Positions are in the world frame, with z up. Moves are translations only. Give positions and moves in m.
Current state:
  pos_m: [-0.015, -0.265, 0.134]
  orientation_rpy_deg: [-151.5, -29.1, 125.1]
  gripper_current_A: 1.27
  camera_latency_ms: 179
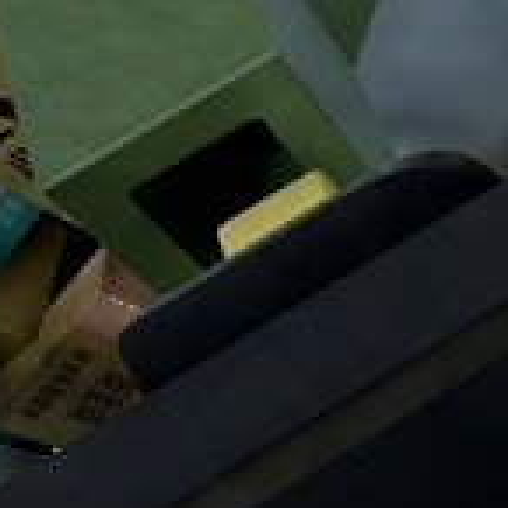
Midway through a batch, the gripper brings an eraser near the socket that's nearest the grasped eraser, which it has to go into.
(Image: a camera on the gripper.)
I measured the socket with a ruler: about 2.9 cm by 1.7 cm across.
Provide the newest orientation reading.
[-151.5, -29.1, 125.1]
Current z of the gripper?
0.134 m
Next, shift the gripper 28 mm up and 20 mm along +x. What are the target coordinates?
[0.005, -0.265, 0.162]
